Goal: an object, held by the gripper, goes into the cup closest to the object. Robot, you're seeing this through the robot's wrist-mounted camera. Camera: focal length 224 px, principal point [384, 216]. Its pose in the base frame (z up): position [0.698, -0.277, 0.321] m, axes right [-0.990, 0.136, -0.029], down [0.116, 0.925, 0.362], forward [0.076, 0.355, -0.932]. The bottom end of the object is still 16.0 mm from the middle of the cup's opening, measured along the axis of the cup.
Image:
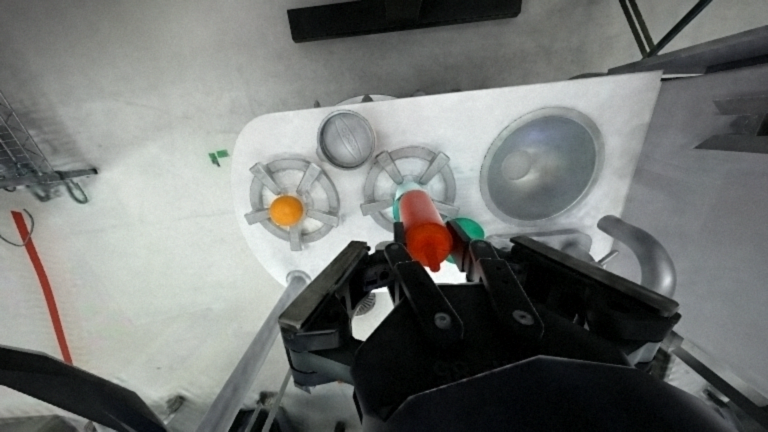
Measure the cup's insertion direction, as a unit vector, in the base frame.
[0.00, 0.00, -1.00]
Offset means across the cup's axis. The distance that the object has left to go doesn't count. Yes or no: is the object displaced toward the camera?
Yes
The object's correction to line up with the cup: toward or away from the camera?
Away
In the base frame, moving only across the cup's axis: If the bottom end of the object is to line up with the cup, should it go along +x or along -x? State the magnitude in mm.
+x, 0.8 mm
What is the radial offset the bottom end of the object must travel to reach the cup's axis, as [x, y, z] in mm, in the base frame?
[0.8, 12.1, 0.0]
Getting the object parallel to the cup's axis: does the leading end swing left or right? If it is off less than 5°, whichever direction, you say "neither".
neither
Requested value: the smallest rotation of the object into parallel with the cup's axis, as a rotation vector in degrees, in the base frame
[1, 0, 0]
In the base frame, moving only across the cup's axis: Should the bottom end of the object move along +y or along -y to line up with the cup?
+y
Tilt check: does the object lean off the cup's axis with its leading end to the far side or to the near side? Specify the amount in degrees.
near side, 1°
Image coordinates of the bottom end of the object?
[415, 205]
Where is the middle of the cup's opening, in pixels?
[414, 211]
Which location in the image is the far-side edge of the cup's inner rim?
[419, 228]
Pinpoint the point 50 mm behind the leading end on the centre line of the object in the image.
[421, 224]
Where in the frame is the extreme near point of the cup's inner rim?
[408, 192]
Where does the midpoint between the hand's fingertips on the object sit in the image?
[423, 232]
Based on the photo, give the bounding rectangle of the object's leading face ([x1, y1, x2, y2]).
[398, 189, 431, 220]
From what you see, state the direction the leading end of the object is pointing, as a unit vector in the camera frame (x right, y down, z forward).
[0.03, -0.37, 0.93]
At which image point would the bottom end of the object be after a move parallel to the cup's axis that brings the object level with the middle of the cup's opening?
[413, 200]
